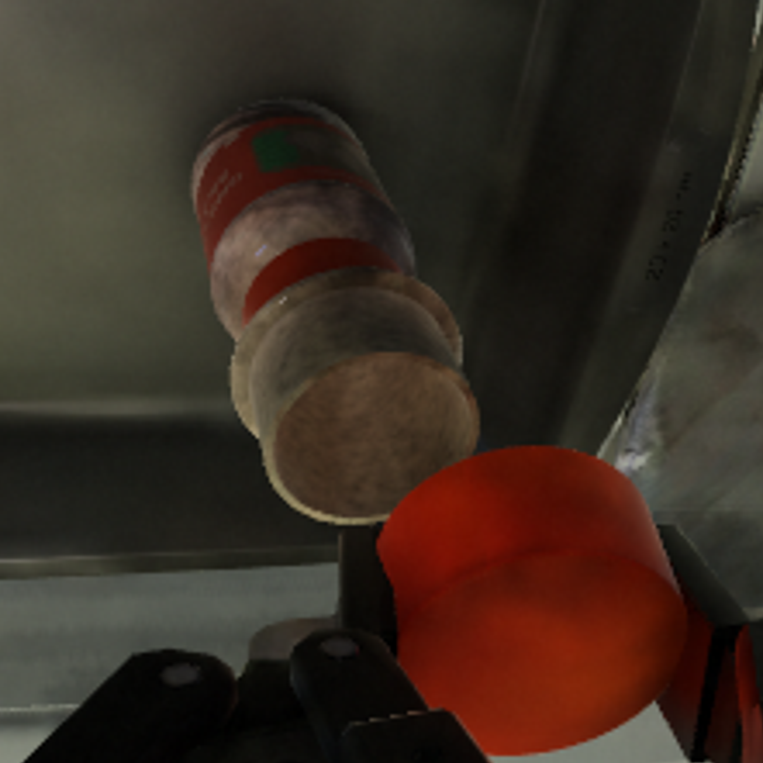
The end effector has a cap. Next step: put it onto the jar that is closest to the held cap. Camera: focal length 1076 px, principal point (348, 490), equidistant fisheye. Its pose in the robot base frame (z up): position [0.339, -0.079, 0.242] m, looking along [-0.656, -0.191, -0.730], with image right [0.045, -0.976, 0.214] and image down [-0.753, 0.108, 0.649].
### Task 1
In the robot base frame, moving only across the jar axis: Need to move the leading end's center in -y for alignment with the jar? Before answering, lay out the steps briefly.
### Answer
Move right ≈ -14.0 mm, along [0.38, -0.92, 0.00]
Move away from the camera ≈ -2.3 mm, along [-0.92, -0.38, 0.00]
y: -14.0 × -0.92 + -2.3 × -0.38 = 13.8 mm
Final answer: no
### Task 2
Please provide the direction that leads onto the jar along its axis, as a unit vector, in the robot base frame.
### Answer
[0.00, 0.00, -1.00]
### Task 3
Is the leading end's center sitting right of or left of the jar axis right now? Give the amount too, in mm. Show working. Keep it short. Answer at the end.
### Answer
Leading end at (514, 556), jar at (374, 444)
Gap along the axis ≈ 33.9 mm
Pushed straight on, it lands at (451, 422)
Its miss has a component of 79.9 px right
Scale that way ≈ 5.72 px/mm
Offset = 79.9 / 5.72 = 14.0 mm
Final answer: 14.0 mm right
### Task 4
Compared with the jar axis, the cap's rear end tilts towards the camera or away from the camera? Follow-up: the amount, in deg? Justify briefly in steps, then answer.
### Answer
Leading end at (514, 556)
20 mm back along its center line: (537, 655)
If it were straight, that would be at (559, 654)
The difference has a component of 5.9 px towards the camera
At about 4.05 px/mm, that's 5.9 / 4.05 = 1.5 mm
Its rear end leans asin(1.5 / 20) = 4° that way, so its leading end points away from the camera
Final answer: 4 degrees towards
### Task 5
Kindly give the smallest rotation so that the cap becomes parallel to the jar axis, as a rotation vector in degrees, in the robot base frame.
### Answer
[9, -1, 0]
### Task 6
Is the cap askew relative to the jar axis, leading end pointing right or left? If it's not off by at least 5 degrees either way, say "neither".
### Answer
right
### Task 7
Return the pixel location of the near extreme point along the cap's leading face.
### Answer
(477, 452)
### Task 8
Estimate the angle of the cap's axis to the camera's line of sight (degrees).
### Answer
45
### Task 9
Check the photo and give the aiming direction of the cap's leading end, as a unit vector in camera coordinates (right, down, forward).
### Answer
[-0.05, -0.65, 0.76]
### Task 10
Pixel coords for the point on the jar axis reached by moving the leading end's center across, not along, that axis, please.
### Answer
(426, 582)
